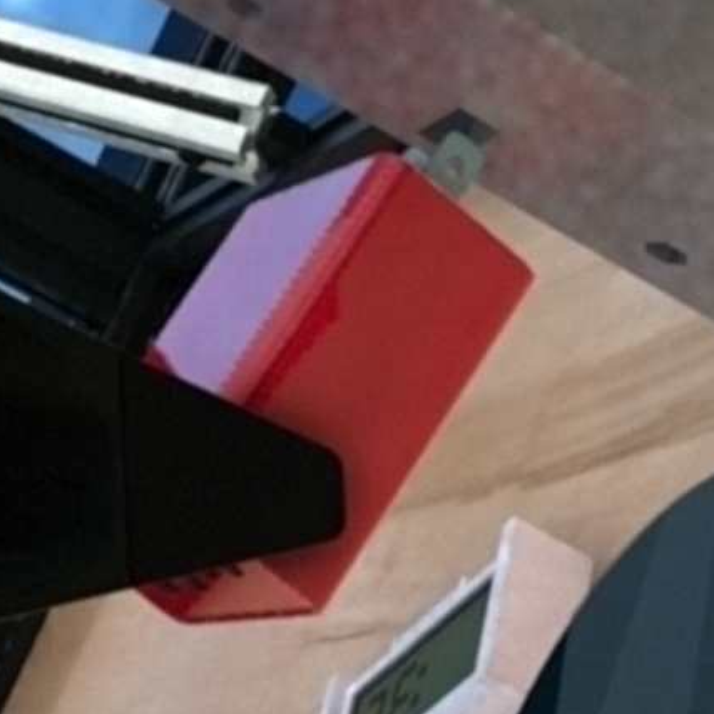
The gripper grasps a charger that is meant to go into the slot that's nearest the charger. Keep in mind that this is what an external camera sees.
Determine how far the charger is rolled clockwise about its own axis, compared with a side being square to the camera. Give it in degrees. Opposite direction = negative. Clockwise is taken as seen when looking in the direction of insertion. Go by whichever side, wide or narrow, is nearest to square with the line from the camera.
17
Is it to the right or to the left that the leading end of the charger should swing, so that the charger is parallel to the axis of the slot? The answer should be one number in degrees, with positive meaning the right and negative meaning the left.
-9
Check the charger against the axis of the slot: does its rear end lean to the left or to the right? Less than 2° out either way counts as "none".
Left
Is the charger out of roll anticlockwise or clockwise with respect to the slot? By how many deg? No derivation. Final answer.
4° clockwise
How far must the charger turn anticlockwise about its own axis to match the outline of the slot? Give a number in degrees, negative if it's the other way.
4
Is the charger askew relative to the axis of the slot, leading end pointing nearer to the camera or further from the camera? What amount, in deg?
2° further
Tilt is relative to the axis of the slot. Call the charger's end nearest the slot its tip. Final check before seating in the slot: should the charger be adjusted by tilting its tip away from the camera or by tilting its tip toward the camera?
It should be adjusted by tilting its tip 2° toward the camera.
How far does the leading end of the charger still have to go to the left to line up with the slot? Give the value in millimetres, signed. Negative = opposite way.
-0.5
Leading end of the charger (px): [447, 150]
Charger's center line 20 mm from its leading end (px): [372, 262]
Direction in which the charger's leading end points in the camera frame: [0.53, -0.78, 0.34]
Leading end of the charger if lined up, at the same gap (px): [450, 152]
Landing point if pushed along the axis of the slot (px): [455, 131]
